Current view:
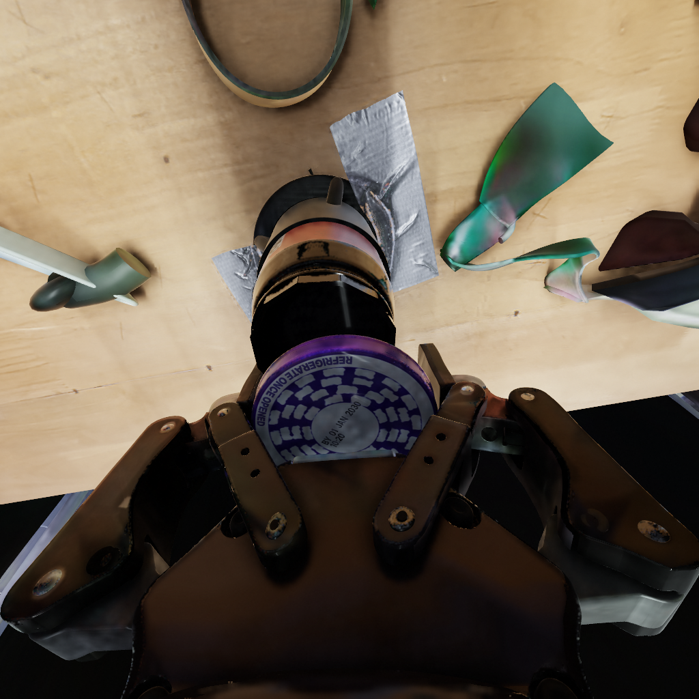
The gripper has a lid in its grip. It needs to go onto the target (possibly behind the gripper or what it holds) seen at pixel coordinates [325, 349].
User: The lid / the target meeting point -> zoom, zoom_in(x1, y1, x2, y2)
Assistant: zoom_in(140, 170, 470, 500)
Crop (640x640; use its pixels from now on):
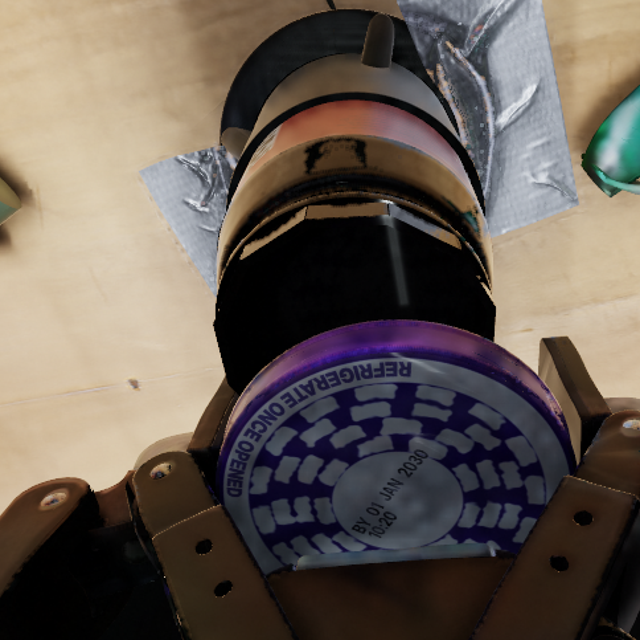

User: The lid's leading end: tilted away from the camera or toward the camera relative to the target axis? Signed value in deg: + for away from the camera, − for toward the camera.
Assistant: 5

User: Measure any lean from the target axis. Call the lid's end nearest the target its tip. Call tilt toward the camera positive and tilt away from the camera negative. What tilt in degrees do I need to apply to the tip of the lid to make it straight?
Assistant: +5°

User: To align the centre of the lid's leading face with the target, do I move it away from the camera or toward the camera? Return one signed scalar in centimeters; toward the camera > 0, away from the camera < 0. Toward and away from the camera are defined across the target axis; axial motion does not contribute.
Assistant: 1.43
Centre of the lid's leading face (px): (397, 473)
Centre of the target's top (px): (358, 348)
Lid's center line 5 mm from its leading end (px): (397, 491)
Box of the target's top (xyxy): [216, 215, 494, 449]
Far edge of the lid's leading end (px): (399, 590)
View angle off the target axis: 34°
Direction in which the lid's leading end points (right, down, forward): [-0.01, -0.48, 0.88]
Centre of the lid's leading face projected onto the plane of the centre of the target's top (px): (392, 399)
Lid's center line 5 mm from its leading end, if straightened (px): (399, 493)
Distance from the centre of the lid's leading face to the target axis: 1.59 cm
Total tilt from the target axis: 6°
